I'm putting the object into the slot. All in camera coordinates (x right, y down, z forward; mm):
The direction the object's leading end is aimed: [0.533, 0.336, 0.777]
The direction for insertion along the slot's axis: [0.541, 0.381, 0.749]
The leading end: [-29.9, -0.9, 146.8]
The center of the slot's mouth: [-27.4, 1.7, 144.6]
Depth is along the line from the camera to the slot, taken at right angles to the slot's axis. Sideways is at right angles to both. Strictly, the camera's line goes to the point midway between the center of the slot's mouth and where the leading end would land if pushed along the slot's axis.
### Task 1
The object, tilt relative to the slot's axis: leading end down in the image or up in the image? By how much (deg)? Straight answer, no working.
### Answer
2° up
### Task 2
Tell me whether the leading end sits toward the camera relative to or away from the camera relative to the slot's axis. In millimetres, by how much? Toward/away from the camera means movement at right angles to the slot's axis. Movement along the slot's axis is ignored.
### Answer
4.0 mm away
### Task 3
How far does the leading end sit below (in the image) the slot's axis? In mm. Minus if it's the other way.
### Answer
-1.2
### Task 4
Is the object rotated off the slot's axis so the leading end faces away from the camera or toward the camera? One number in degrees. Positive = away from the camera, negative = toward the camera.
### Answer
2
